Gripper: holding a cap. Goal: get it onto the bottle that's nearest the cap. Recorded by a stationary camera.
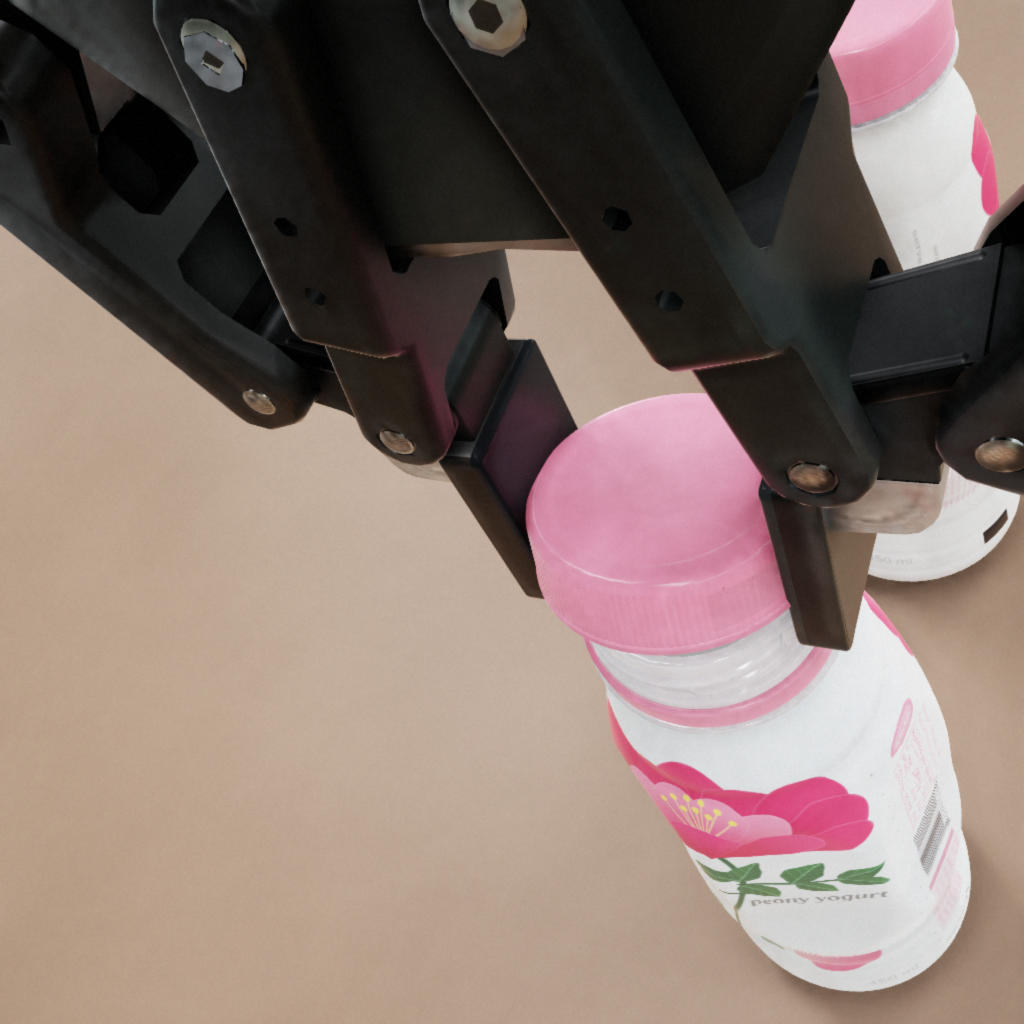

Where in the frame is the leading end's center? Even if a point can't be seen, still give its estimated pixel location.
(676, 540)
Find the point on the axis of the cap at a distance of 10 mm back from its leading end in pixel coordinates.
(664, 490)
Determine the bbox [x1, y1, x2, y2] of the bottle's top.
[574, 459, 808, 669]
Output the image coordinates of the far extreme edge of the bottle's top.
(642, 473)
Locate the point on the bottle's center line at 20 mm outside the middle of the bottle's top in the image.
(650, 487)
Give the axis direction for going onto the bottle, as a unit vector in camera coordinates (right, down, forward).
[0.37, 0.50, 0.78]
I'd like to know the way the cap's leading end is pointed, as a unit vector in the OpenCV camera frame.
[0.27, 0.71, 0.65]
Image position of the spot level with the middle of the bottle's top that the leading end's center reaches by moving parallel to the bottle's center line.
(686, 558)
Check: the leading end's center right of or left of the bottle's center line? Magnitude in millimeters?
Left, 0.1 mm
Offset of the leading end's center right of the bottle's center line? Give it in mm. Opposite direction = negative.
-0.1
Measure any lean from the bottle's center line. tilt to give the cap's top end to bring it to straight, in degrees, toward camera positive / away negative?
+12°
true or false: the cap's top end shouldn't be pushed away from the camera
true
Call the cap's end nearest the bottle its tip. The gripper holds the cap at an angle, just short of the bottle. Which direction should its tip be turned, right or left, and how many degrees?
Right, 9 degrees
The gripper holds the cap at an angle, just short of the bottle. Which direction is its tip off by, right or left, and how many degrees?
Left, 9 degrees
